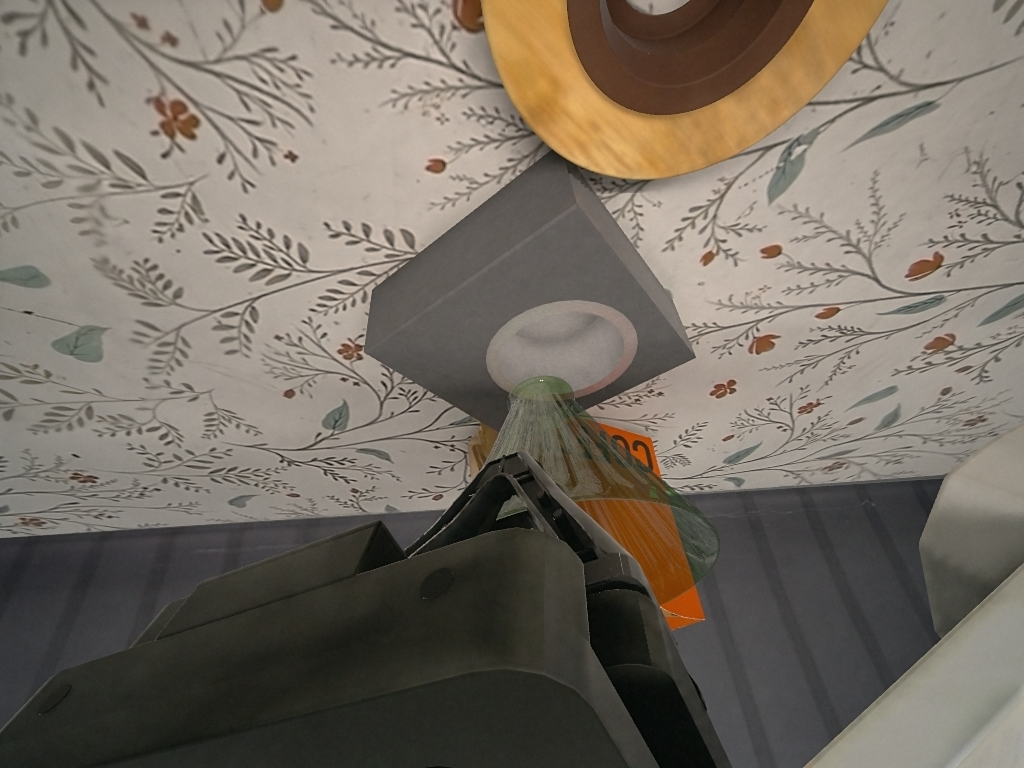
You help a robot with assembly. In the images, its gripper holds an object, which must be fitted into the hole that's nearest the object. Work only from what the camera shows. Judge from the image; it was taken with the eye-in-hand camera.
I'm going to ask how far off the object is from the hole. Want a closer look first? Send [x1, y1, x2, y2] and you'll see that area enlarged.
[400, 300, 670, 570]
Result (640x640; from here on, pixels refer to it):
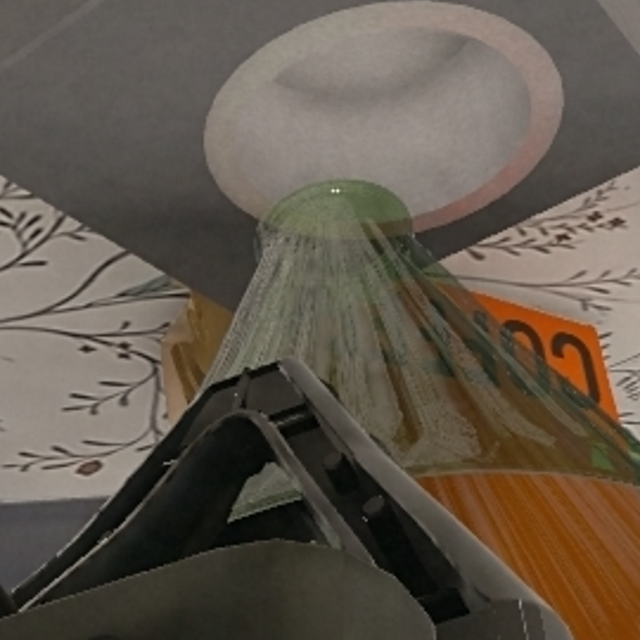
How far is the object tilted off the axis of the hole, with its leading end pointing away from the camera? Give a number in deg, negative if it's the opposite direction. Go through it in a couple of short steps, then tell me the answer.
If it were straight, the object would be seen about 55° from end-on
It's seen about 47° from end-on
Its tail end leans 55 - 47 = 8° towards the camera, so its leading end points away from the camera
Final answer: 8
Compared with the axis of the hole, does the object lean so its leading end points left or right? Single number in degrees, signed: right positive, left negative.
-1
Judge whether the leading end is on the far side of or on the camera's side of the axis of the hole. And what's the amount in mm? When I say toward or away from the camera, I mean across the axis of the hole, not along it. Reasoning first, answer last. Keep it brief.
Leading end at (333, 234), hole at (383, 134)
Gap along the axis ≈ 3.3 mm
Pushed straight in, it lands at (331, 220)
Its miss has a component of 75.5 px away from the camera
Scale that way ≈ 3.38 px/mm
Offset = 75.5 / 3.38 = 22.3 mm
Final answer: Far side, 22.3 mm
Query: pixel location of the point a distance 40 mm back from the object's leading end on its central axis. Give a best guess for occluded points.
(364, 410)
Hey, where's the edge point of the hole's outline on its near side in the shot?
(369, 29)
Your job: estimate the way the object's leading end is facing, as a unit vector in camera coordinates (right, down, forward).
[-0.08, -0.70, 0.71]
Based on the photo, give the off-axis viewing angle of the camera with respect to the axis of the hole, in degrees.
50 deg
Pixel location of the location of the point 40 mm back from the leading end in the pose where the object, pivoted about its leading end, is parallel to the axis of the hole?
(361, 427)
